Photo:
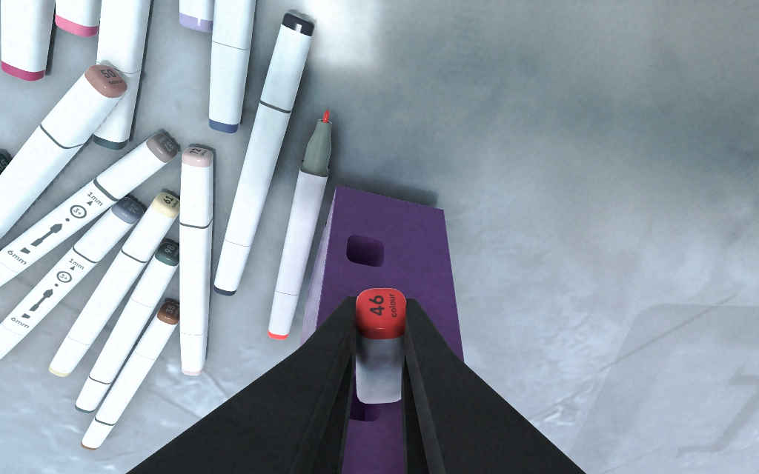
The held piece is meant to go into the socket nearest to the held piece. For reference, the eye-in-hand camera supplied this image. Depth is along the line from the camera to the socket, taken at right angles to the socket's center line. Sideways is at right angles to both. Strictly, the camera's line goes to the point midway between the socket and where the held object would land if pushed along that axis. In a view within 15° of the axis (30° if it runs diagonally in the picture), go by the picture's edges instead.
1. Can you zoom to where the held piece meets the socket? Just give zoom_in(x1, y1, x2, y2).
zoom_in(250, 260, 450, 460)
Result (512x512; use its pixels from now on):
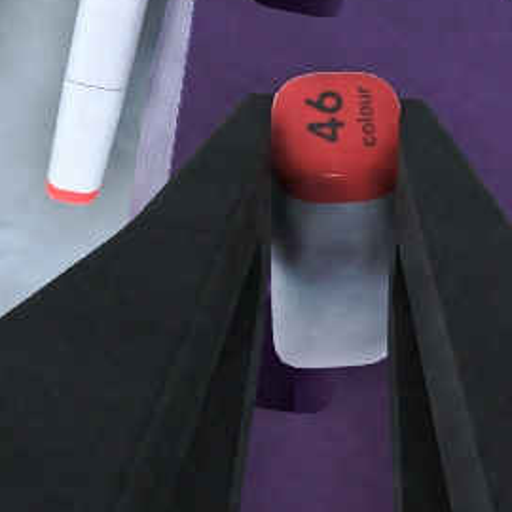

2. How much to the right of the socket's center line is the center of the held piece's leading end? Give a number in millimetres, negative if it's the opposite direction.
3.9

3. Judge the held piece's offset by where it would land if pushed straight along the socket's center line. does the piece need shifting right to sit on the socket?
no

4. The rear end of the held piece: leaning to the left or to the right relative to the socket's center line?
left

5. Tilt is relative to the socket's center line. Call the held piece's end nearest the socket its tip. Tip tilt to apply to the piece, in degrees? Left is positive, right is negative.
+14°

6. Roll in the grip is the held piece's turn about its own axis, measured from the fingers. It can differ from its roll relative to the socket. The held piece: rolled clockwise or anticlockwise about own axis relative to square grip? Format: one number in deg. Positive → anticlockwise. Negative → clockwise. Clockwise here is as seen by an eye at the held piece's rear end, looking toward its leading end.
6

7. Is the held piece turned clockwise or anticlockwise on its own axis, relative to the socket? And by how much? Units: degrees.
5° anticlockwise

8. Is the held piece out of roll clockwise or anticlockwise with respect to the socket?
anticlockwise

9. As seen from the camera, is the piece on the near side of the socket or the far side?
far

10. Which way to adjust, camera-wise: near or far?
Near.

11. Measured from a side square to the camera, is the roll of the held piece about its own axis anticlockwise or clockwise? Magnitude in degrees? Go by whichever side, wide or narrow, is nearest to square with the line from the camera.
5° anticlockwise

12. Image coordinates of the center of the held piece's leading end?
(331, 310)

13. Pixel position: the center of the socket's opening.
(275, 344)

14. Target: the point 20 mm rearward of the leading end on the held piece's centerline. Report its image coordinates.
(334, 217)

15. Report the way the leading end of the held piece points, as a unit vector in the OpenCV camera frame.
[-0.02, 0.73, 0.68]

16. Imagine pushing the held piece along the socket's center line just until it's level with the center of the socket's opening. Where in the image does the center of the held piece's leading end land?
(309, 347)

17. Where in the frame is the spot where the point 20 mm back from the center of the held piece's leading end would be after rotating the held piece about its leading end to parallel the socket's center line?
(380, 227)
